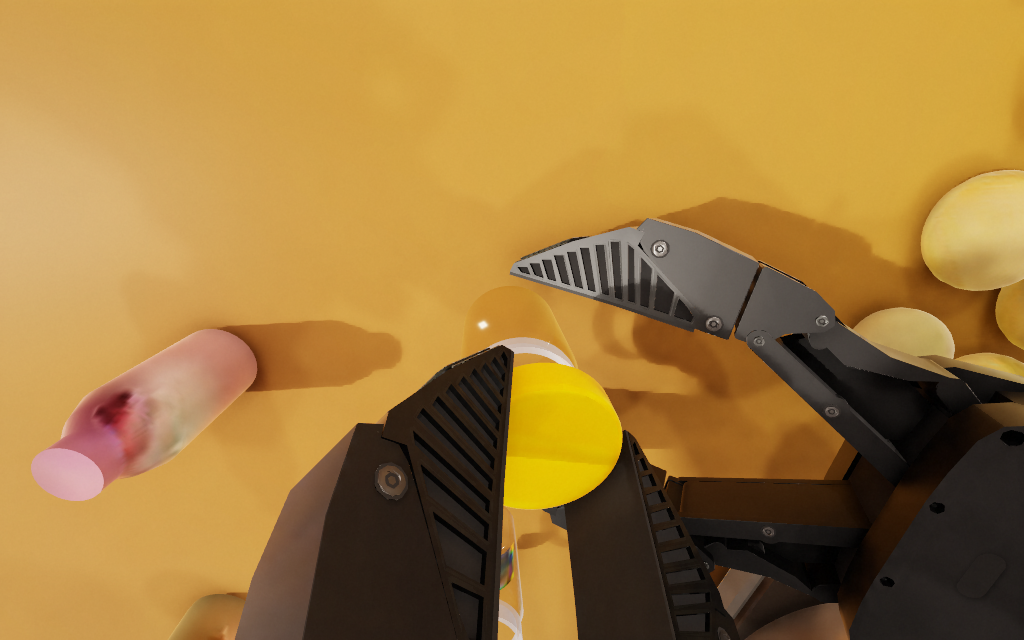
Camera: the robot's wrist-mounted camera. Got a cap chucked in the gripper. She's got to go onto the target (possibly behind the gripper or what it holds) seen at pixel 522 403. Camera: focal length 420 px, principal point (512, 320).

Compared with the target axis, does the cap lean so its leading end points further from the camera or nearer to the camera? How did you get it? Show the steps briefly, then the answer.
Leading end at (536, 424)
10 mm back along its center line: (542, 449)
If it were straight, that would be at (540, 446)
The difference has a component of 3.7 px further from the camera
At about 3.1 px/mm, that's 3.7 / 3.1 = 1.2 mm
Its back end leans asin(1.2 / 10) = 7° that way, so its leading end points nearer to the camera
=> Nearer
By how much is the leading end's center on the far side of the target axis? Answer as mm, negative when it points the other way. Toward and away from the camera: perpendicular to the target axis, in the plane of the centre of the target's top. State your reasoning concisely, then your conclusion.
Leading end at (536, 424), target at (522, 403)
Gap along the axis ≈ 9.1 mm
Pushed straight on, it lands at (532, 408)
Its miss has a component of 6.3 px further from the camera
Scale that way ≈ 2.8 px/mm
Offset = 6.3 / 2.8 = 2.2 mm
=> 2.2
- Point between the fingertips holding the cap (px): (539, 414)
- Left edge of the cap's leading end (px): (461, 440)
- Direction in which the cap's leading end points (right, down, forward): [-0.11, -0.45, 0.89]
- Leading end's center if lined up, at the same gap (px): (525, 420)
